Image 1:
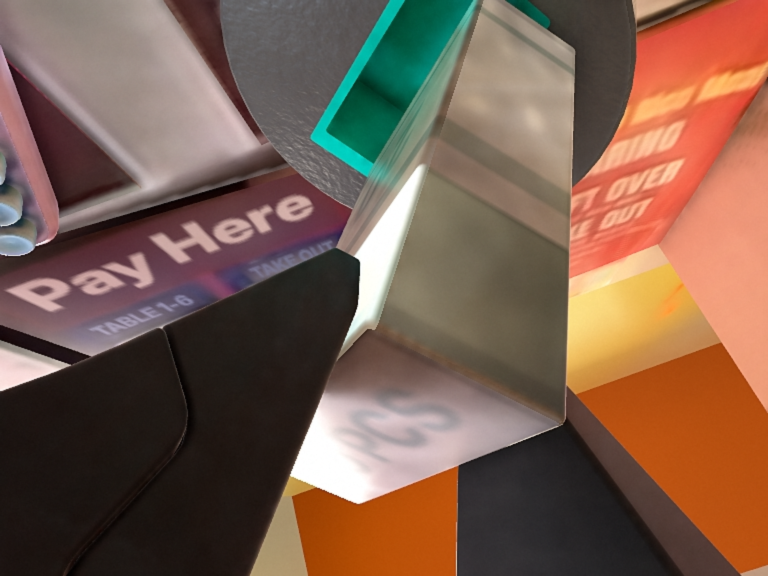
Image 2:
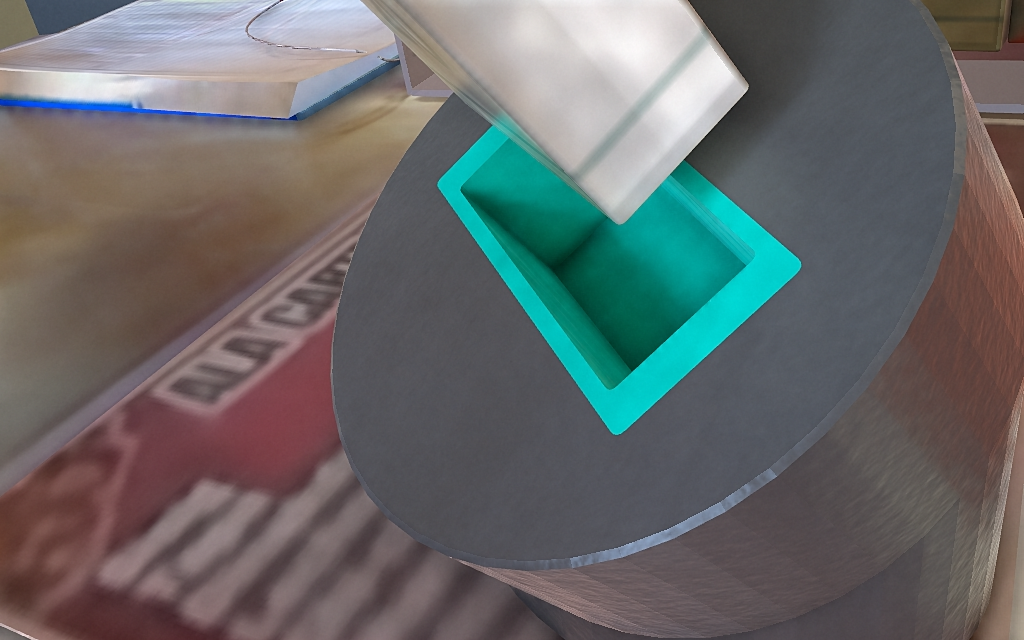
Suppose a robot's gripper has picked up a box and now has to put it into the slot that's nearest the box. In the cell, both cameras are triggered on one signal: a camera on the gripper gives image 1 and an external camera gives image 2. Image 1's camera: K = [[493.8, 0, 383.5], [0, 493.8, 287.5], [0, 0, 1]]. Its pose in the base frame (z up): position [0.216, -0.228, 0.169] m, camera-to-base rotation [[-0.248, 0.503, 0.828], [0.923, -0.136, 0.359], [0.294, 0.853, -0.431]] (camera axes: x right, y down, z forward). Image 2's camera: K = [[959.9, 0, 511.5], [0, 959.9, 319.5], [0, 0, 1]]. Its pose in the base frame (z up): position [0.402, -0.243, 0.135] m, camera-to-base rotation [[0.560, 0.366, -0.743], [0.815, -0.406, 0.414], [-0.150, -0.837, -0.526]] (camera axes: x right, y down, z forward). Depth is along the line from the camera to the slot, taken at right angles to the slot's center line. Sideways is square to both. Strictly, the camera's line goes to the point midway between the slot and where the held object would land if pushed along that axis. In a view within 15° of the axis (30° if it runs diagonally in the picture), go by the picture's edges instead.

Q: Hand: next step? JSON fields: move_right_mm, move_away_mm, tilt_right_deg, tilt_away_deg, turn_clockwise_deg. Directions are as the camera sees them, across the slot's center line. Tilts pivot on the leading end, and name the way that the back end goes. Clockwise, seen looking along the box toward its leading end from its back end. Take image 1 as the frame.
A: {"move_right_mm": -14.1, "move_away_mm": 4.8, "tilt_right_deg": -1, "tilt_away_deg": 4, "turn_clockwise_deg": 5}
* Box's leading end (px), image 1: [458, 118]
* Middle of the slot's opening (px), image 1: [409, 90]
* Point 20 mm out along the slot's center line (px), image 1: [387, 136]
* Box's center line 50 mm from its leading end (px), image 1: [414, 264]
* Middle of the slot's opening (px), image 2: [584, 216]
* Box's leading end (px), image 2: [585, 95]
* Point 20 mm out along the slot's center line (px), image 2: [505, 138]
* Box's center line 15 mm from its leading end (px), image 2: [523, 26]
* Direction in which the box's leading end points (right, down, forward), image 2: [0.62, 0.50, 0.61]
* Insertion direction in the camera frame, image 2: [0.59, 0.46, 0.67]
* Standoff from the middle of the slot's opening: 9.5 mm
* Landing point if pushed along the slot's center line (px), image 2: [618, 133]
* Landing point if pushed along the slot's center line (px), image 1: [465, 96]

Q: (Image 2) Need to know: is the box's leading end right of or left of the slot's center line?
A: Right

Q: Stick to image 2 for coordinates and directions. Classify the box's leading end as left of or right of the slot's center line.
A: Right
